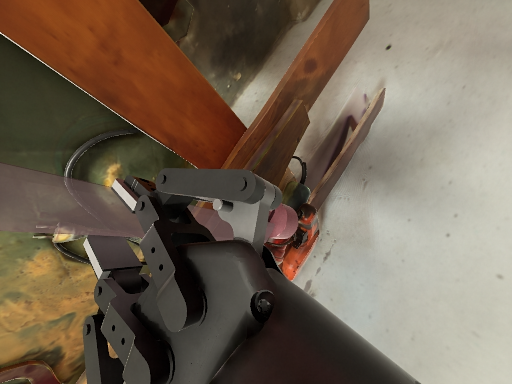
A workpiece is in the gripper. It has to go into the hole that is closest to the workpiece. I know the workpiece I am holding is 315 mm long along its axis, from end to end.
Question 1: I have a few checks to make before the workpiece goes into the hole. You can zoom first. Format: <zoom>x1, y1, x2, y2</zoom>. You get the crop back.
<zoom>200, 190, 300, 290</zoom>
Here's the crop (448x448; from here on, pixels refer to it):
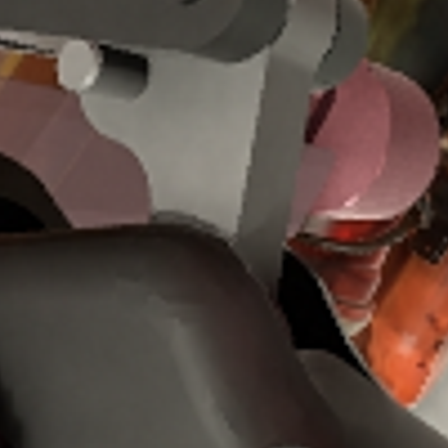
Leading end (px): [314, 196]
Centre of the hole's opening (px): [312, 128]
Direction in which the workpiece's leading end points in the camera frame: [0.54, 0.23, 0.81]
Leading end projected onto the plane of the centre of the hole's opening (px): [315, 196]
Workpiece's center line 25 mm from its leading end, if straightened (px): [277, 191]
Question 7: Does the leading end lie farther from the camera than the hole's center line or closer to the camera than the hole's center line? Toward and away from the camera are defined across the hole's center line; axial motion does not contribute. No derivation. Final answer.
Closer
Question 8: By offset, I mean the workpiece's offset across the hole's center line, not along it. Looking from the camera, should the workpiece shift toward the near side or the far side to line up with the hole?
Far side
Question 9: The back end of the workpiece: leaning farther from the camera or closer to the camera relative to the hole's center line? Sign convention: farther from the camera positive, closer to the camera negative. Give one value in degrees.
-1
